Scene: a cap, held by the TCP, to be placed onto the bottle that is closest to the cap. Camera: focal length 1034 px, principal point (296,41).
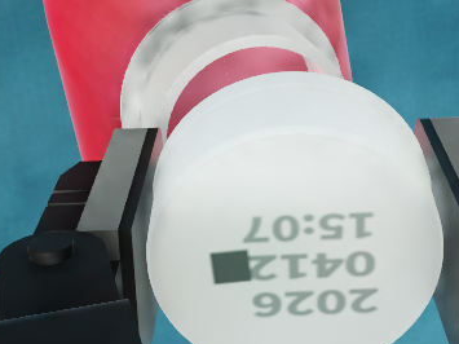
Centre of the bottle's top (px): (257,135)
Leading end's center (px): (291,194)
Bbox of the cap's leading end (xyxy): [153, 70, 428, 306]
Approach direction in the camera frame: [-0.28, -0.26, 0.92]
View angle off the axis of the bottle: 25.1°
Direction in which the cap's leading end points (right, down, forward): [-0.04, -0.40, 0.91]
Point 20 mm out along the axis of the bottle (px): (291,183)
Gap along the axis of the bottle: 19 mm
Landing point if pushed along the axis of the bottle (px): (259,148)
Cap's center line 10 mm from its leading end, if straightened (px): (311,223)
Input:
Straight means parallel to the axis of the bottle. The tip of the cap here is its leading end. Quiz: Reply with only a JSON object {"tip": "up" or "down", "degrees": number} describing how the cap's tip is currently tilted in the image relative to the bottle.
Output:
{"tip": "up", "degrees": 7.7}
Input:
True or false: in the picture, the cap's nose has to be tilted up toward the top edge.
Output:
False
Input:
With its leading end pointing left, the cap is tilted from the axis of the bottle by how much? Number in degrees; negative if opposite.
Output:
-13.7
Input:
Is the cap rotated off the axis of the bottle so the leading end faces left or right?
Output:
Right
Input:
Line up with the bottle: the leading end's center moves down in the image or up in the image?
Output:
Up
